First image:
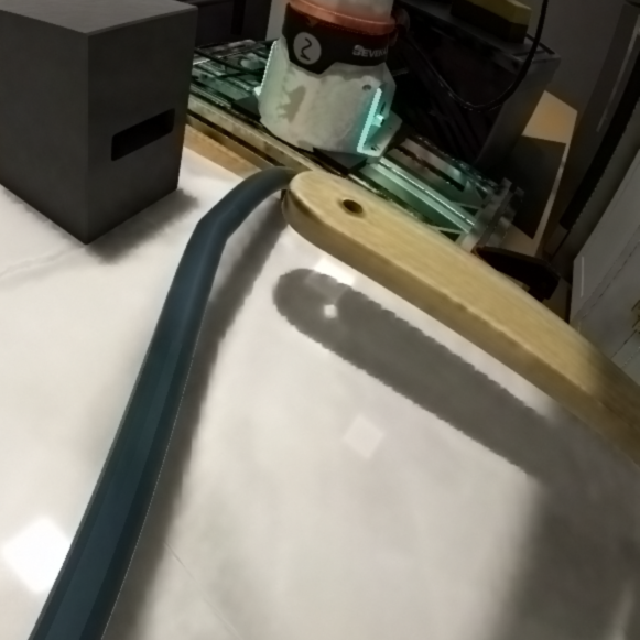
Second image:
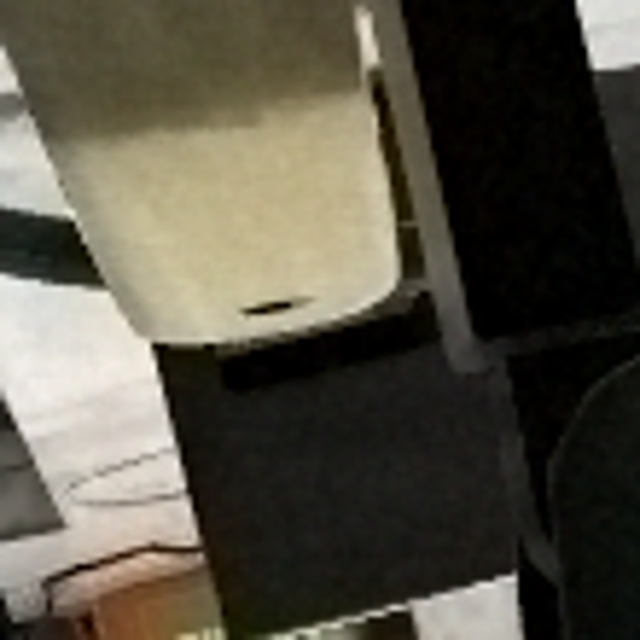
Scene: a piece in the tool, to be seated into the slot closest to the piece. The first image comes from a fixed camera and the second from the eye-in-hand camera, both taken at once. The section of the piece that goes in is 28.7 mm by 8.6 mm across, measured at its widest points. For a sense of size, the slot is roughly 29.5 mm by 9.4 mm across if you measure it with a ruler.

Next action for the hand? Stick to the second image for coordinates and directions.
Tilt the piece's rear end 4° to the right, pivoting on its leading end. Turn it 3° anticlockwise, as seen from its rear end. Move the piece 8.9 mm to the right and 2.6 mm toward the top of the picture. Then push it straight in.
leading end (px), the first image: (289, 187)
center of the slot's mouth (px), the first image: (144, 133)
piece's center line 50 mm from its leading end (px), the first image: (443, 278)
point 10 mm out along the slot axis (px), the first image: (169, 145)
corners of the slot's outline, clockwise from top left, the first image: (112, 135), (175, 106), (172, 131), (111, 162)
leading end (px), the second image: (267, 300)
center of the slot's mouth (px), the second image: (327, 335)
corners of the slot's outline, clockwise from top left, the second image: (209, 328), (426, 274), (444, 340), (227, 395)
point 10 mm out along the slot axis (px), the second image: (331, 324)
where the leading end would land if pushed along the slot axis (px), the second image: (259, 355)
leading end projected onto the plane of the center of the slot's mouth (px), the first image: (163, 123)
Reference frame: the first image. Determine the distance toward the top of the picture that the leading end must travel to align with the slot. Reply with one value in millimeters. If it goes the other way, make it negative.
-5.6
